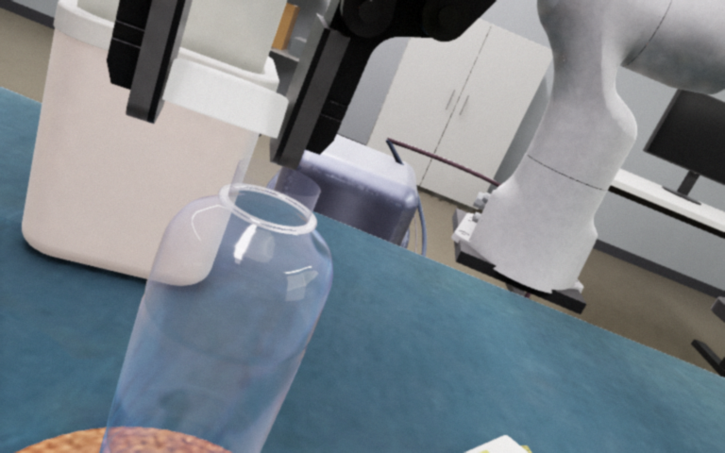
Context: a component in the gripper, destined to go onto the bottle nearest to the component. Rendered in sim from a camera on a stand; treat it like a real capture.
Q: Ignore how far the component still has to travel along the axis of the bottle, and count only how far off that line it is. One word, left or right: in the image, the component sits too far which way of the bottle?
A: left
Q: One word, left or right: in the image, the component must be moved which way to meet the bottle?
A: right
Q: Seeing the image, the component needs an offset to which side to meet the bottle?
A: The right
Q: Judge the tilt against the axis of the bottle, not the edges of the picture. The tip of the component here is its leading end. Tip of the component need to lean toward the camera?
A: No
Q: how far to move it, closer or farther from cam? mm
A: farther, 10 mm
